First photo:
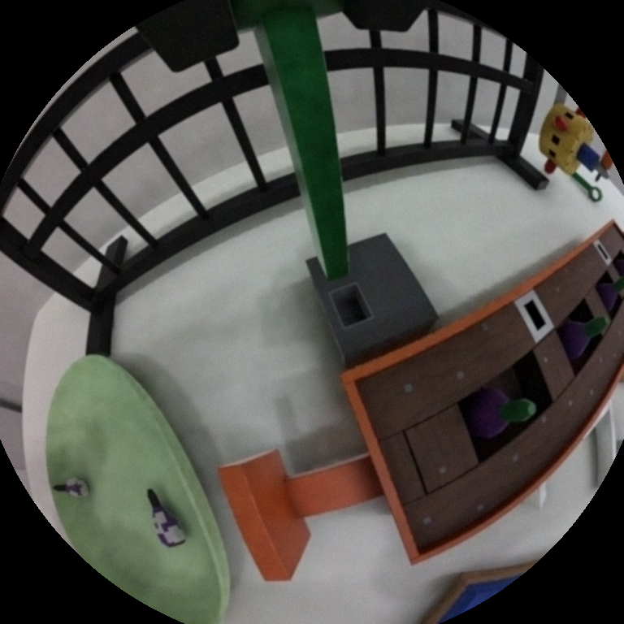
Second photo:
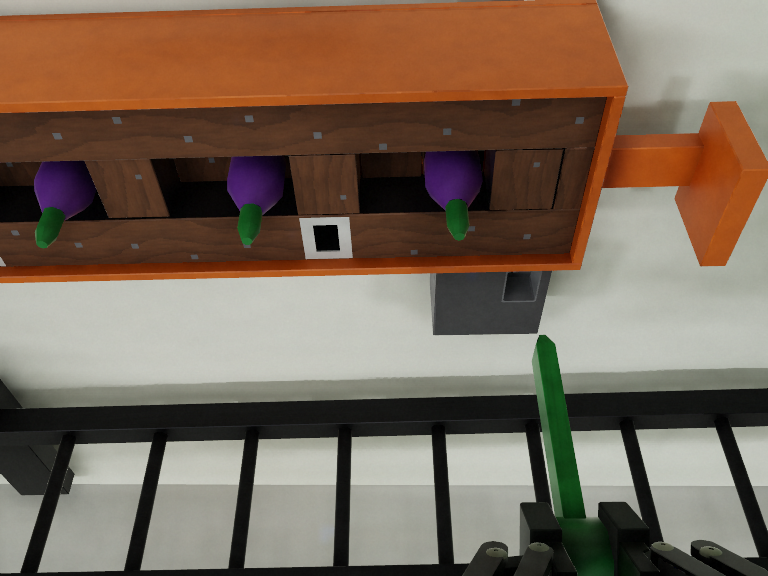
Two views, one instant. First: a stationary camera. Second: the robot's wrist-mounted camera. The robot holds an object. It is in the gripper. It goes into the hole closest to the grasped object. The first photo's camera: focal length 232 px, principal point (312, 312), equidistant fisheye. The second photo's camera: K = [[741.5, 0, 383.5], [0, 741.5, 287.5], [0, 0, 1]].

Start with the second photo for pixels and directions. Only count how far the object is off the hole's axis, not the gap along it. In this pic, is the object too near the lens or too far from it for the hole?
Too far
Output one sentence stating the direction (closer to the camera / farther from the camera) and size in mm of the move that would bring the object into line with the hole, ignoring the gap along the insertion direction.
Move it 2 mm closer to the camera.
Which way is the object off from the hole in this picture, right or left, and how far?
Right, 3 mm
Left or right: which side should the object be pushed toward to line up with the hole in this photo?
left
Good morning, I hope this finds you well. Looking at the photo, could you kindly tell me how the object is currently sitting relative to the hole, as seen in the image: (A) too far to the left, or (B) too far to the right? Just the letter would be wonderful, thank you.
B
